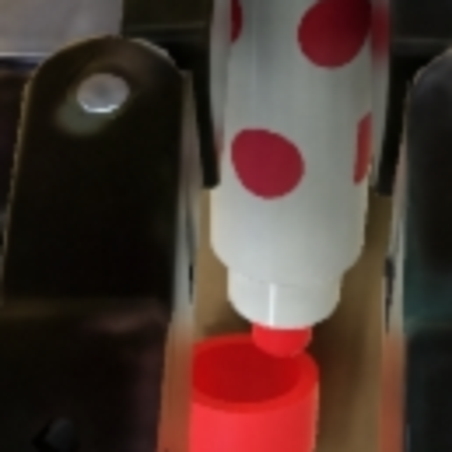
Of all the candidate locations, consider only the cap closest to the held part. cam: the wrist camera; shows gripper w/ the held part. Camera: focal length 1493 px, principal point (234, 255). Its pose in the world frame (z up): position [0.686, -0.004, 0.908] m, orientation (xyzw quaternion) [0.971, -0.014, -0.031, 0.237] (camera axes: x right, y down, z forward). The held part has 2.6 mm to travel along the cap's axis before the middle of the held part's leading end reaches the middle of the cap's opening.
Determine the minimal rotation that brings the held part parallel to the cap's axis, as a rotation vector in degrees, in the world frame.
[-10, 0, 1]

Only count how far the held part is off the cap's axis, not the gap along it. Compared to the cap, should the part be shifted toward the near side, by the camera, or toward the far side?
Toward the near side, 2.2 mm.

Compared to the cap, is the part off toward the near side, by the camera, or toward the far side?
Toward the far side, 2.2 mm.

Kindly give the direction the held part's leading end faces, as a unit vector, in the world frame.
[-0.07, -0.98, -0.17]

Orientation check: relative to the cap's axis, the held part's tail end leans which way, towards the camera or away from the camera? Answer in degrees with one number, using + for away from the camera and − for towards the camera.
-10

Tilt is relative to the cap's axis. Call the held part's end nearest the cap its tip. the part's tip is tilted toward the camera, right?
no

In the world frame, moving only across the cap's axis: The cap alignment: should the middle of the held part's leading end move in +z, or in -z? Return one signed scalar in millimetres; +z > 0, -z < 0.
2.3

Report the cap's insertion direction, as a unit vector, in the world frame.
[-0.05, -1.00, 0.00]

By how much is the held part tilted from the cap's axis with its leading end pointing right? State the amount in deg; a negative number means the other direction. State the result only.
-1

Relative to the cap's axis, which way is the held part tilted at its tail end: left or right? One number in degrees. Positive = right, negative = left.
1

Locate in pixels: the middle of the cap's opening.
(243, 371)

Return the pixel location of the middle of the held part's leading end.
(281, 343)

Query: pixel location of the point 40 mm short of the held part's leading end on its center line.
(297, 42)

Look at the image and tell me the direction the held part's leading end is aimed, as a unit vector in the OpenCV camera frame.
[-0.02, 0.80, 0.61]

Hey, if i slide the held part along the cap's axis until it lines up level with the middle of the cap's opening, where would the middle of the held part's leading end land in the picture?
(280, 362)
